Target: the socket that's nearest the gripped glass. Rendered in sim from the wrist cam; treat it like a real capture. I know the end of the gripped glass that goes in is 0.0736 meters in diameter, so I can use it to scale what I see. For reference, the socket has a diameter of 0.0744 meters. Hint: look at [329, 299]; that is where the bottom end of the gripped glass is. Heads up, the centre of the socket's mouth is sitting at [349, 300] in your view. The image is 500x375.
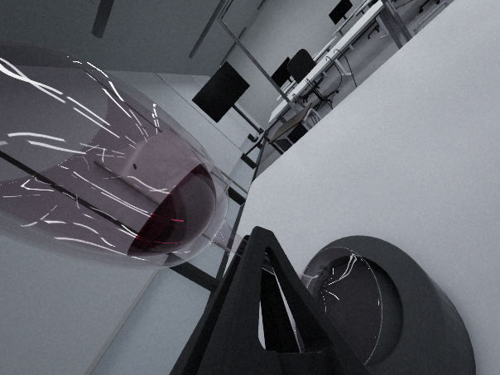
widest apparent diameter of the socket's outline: 113 px
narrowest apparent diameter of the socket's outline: 89 px
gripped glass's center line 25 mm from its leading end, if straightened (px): [306, 282]
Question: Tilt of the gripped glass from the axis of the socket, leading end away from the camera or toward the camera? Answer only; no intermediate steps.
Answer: toward
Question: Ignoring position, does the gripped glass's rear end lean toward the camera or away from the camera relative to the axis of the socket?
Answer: away
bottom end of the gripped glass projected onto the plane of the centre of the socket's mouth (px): [356, 318]
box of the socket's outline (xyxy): [311, 255, 402, 366]
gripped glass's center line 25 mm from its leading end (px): [302, 283]
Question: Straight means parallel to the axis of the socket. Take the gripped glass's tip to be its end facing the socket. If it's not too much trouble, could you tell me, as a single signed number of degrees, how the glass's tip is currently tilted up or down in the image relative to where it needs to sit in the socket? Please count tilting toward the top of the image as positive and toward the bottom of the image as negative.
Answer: +4°
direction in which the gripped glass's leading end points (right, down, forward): [0.80, 0.57, 0.20]
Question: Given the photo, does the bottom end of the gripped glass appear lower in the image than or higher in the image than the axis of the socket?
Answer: lower
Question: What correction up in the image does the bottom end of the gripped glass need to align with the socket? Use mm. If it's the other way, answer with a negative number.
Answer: 7.7
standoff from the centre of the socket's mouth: 32.4 mm
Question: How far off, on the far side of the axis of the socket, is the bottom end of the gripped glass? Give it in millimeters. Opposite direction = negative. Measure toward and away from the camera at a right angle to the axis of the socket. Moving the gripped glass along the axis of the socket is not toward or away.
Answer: -10.5
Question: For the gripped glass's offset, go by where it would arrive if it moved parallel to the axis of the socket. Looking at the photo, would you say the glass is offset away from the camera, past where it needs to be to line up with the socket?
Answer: No
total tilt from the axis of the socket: 7°
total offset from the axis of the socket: 13.1 mm
